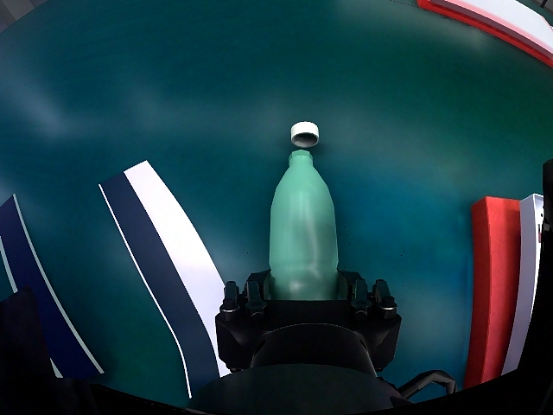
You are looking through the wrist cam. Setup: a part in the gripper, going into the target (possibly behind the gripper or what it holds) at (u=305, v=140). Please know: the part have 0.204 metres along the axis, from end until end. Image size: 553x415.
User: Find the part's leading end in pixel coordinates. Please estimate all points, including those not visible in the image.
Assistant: x=300, y=157
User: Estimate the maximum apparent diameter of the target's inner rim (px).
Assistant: 24
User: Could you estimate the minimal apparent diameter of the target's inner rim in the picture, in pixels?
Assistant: 13
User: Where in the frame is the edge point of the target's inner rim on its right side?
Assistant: x=317, y=139
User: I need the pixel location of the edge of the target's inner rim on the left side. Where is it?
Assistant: x=293, y=140
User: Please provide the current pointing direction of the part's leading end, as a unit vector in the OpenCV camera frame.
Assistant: [0.02, -0.88, 0.47]
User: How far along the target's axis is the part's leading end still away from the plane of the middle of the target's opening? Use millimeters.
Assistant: 18.4 mm
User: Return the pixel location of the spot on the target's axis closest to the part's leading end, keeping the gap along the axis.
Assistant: x=306, y=154
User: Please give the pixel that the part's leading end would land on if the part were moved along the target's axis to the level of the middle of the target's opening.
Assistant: x=300, y=142
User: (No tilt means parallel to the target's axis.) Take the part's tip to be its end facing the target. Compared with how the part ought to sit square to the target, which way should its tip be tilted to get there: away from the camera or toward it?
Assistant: Toward it
